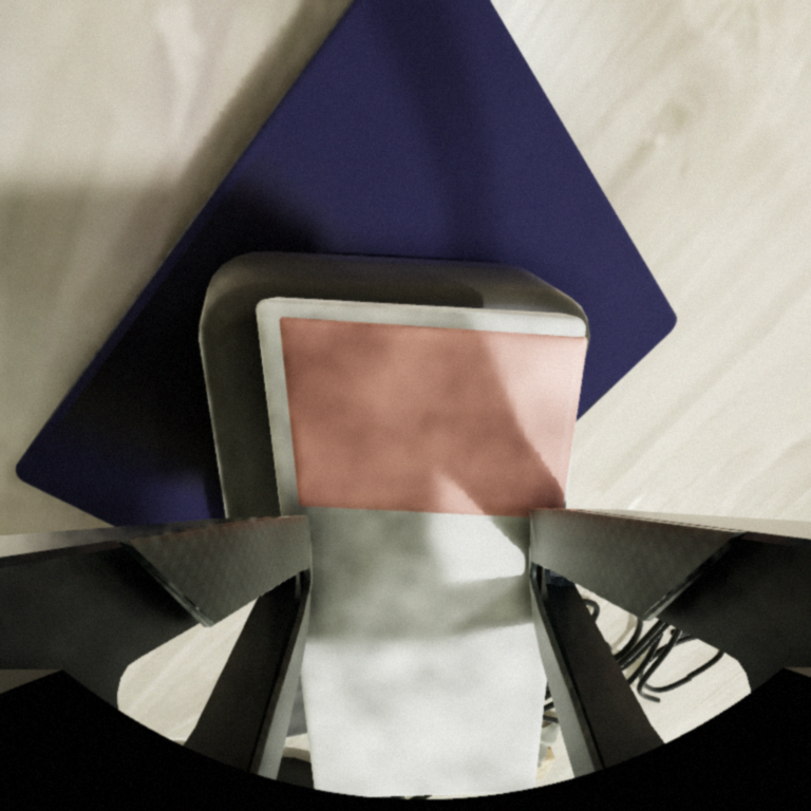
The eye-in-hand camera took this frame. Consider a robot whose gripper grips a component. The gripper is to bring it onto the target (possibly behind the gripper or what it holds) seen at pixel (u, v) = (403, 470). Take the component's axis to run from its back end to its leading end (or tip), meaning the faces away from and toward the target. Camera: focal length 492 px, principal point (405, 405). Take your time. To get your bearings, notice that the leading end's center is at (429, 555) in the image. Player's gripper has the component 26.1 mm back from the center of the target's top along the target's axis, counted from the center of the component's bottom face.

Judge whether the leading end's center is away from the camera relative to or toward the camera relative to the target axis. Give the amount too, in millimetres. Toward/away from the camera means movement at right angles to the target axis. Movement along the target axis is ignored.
Toward, 0.2 mm
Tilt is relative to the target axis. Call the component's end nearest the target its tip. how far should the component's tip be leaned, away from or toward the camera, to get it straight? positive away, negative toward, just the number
-20°
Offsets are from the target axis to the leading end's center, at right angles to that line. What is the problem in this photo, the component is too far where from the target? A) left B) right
A
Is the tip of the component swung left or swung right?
It's swung right.
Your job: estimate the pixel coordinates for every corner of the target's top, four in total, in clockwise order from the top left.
(201, 295), (603, 299), (520, 571), (242, 608)
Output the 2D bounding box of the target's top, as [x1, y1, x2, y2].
[201, 295, 603, 608]
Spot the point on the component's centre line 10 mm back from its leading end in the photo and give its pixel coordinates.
(430, 587)
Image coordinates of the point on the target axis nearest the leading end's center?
(433, 554)
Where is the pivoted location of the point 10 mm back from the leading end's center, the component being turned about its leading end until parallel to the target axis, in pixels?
(444, 599)
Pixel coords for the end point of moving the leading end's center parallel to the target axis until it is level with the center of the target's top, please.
(400, 470)
